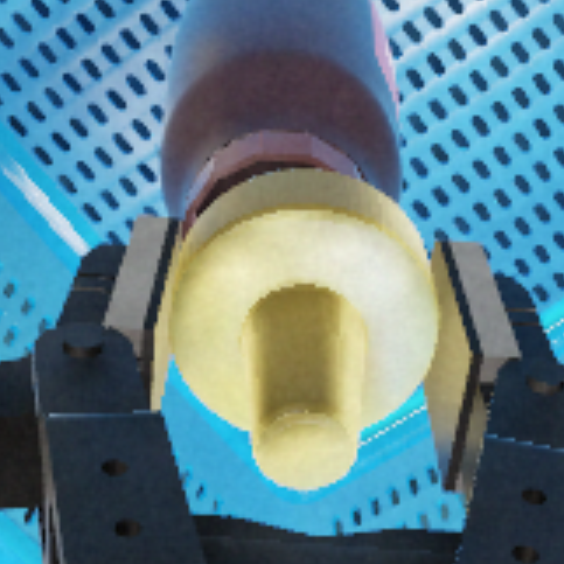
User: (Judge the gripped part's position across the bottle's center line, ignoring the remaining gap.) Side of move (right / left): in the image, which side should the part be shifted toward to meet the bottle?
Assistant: Left
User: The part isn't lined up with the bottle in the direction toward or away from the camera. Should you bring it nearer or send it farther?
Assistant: Farther
